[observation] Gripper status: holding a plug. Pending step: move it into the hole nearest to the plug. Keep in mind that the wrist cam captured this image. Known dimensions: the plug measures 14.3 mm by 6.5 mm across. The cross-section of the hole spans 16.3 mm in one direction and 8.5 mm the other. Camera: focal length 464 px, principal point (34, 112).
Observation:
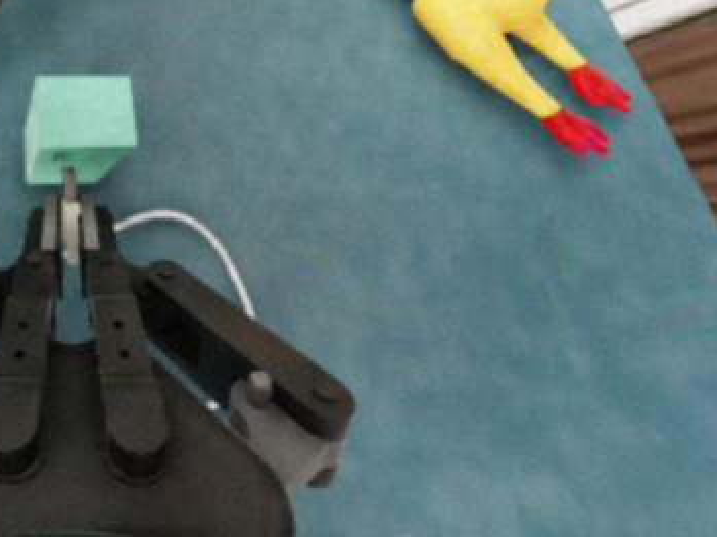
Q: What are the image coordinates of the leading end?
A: (68, 169)

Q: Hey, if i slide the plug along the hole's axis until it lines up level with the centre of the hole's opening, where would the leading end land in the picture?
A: (67, 154)

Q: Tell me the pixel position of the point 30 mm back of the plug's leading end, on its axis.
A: (71, 245)

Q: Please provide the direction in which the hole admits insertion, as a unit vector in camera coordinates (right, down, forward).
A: [-0.04, -0.95, 0.32]

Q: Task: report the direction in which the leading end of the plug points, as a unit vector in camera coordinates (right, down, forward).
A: [-0.04, -1.00, -0.03]

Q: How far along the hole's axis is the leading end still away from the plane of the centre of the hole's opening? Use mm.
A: 6 mm

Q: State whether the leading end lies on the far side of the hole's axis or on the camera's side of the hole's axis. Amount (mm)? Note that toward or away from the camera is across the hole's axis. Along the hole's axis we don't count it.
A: Unclear from this view: somewhere between 6 mm to the camera's side and 10 mm to the far side. I'd look again from closer, or from another side.

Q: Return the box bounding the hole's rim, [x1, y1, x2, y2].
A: [50, 151, 77, 161]

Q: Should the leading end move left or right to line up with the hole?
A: left

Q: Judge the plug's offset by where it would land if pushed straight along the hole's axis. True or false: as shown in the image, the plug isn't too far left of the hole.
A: True

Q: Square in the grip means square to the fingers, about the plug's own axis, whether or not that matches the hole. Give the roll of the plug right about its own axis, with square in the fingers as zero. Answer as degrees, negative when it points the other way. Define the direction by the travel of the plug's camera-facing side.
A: 6

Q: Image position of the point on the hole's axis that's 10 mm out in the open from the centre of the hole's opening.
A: (65, 180)

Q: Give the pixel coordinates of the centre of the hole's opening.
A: (63, 156)

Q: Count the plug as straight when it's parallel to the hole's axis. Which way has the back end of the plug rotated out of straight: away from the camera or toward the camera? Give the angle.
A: Away from the camera, 20°

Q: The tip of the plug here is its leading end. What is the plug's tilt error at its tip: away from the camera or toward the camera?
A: The tip is off by 20° toward the camera.

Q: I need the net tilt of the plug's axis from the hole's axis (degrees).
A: 20 degrees
